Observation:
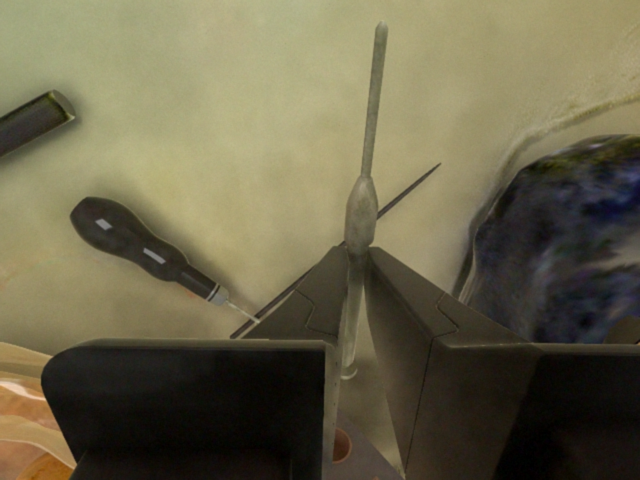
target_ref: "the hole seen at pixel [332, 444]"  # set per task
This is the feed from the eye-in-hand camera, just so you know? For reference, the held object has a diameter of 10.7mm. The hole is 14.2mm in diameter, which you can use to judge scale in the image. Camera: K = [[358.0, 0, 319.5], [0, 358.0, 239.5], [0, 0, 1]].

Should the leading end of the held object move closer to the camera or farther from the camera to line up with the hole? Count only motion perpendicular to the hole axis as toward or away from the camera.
closer
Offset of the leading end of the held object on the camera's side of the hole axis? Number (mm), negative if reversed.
-13
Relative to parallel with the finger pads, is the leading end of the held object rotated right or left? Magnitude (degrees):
0 deg
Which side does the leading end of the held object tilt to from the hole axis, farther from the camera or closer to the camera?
farther
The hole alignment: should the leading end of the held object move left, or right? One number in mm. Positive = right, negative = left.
-1
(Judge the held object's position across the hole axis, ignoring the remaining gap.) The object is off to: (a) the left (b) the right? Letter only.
b
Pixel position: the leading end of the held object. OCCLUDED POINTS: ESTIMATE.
(343, 369)
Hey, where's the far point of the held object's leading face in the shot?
(344, 358)
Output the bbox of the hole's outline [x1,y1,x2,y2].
[314, 428, 349, 461]
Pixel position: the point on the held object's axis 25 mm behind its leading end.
(347, 333)
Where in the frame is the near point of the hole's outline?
(330, 461)
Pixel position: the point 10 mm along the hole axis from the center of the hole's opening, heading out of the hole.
(333, 427)
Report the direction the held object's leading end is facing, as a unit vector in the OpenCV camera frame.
[-0.01, 0.76, 0.65]
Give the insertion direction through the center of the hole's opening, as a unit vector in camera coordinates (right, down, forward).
[-0.05, 0.90, 0.43]
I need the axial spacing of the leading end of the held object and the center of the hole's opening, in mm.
28
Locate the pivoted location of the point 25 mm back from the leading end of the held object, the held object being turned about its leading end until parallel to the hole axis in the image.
(349, 319)
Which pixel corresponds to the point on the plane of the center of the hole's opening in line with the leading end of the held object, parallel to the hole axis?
(338, 417)
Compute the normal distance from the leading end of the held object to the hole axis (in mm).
13
